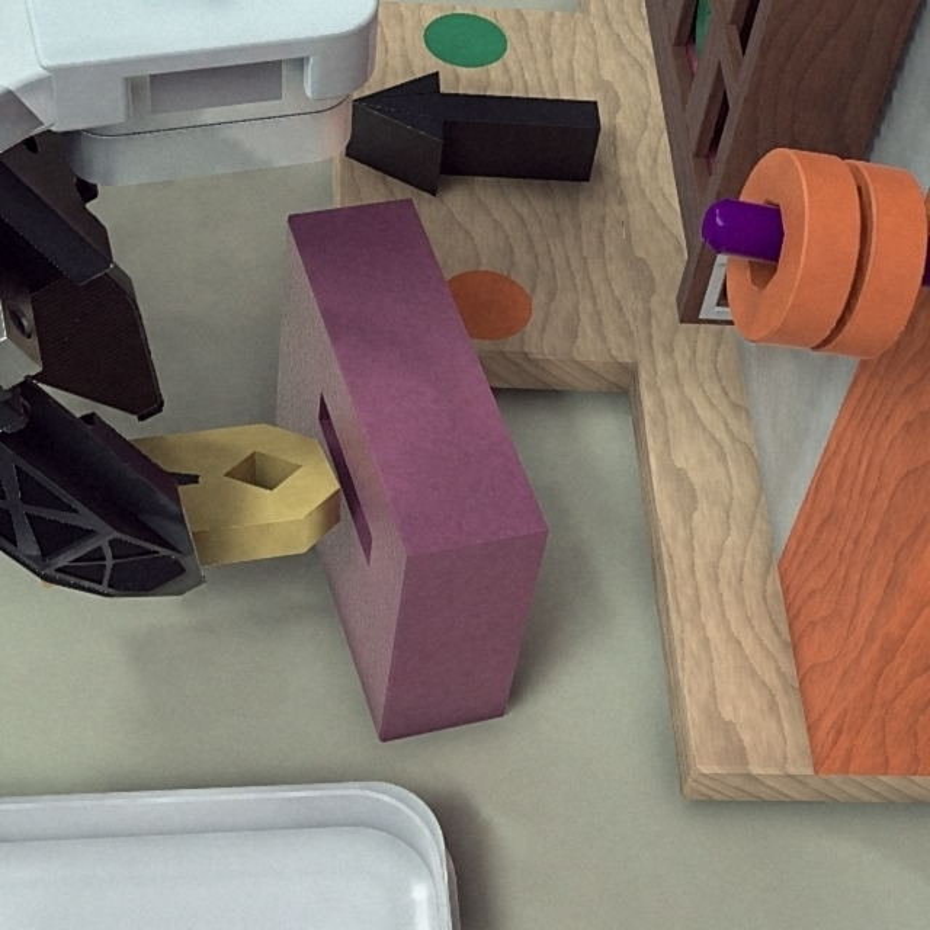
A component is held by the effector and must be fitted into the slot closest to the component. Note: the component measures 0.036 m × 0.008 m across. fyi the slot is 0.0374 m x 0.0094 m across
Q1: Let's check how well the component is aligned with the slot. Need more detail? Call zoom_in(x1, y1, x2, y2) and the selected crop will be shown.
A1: zoom_in(70, 310, 380, 620)
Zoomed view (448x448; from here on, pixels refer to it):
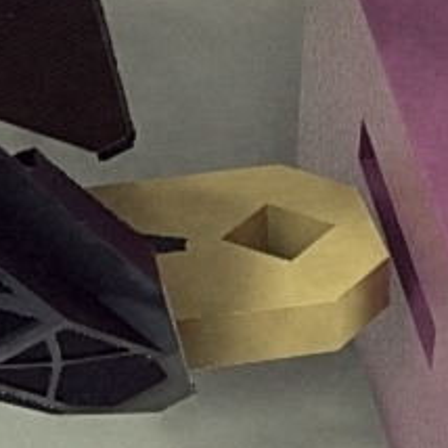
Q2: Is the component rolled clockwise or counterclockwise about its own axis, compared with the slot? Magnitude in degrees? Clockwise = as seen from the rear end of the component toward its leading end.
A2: Counterclockwise, 21 degrees
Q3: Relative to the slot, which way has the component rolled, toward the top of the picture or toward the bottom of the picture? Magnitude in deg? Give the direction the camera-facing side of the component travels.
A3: Up, 21 degrees
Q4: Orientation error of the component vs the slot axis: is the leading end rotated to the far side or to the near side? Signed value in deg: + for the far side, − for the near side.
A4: -1
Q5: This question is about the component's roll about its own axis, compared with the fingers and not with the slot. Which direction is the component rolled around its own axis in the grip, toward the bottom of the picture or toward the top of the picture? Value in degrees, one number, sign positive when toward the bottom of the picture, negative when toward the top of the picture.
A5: -21
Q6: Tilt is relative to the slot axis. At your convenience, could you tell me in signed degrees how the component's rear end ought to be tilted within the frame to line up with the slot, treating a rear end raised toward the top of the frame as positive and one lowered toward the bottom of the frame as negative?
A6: -3°
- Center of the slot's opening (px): (395, 241)
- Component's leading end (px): (374, 245)
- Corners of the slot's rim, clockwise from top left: (361, 115), (436, 329), (431, 372), (358, 159)
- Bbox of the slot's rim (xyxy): [358, 115, 436, 372]
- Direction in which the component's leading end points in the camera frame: [0.96, -0.12, 0.26]
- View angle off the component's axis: 79 degrees
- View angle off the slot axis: 78 degrees
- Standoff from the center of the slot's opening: 0.0029 m
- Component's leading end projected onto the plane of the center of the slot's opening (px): (395, 242)
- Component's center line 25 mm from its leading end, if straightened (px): (191, 278)
